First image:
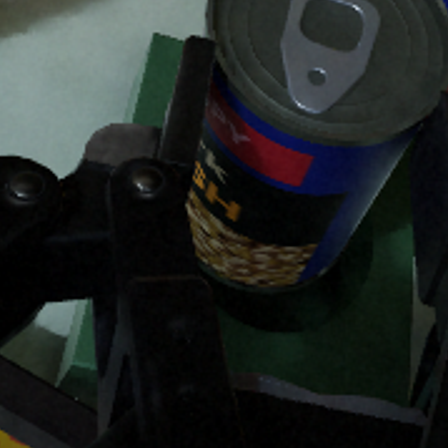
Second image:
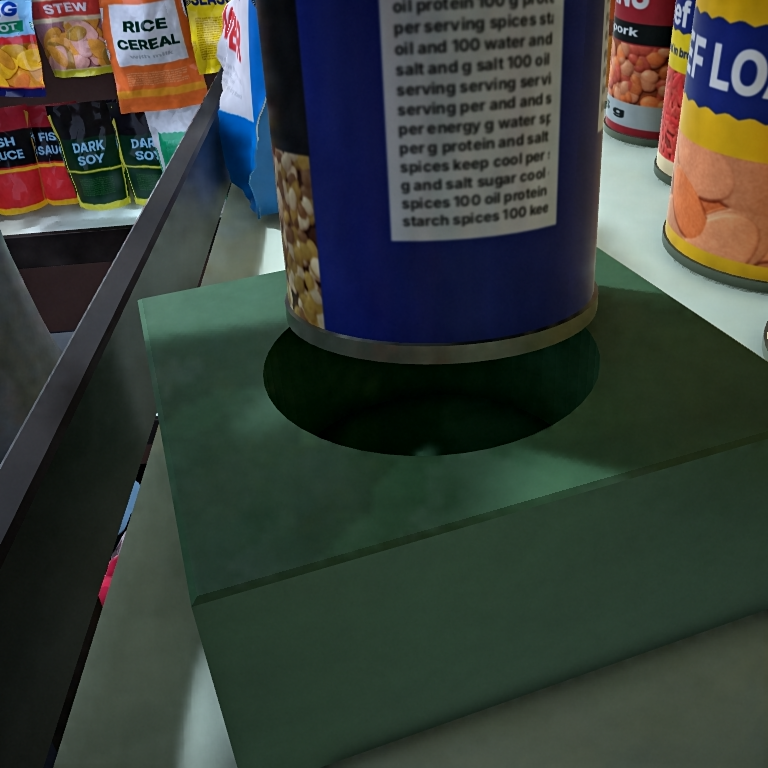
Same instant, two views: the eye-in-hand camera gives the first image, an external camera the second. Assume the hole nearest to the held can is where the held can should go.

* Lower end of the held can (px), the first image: (261, 194)
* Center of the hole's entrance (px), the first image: (278, 224)
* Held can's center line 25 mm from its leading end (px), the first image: (279, 151)
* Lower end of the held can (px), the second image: (439, 302)
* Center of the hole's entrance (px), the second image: (428, 353)
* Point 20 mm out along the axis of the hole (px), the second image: (423, 242)
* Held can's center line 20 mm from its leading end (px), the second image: (436, 186)
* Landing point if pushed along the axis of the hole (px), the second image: (440, 328)
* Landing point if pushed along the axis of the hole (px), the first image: (256, 200)
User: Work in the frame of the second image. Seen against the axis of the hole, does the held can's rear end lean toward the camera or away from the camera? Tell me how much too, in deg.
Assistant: 8° away
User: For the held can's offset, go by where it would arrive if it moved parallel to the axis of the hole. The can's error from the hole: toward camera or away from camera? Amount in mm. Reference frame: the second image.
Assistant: Away from camera, 8.5 mm.
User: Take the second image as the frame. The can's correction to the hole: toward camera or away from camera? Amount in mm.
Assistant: Toward camera, 8.5 mm.
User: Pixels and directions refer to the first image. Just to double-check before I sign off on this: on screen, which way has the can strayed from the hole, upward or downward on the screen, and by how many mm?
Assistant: Upward, 5.9 mm
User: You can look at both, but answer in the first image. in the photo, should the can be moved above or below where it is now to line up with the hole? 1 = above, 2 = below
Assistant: 2
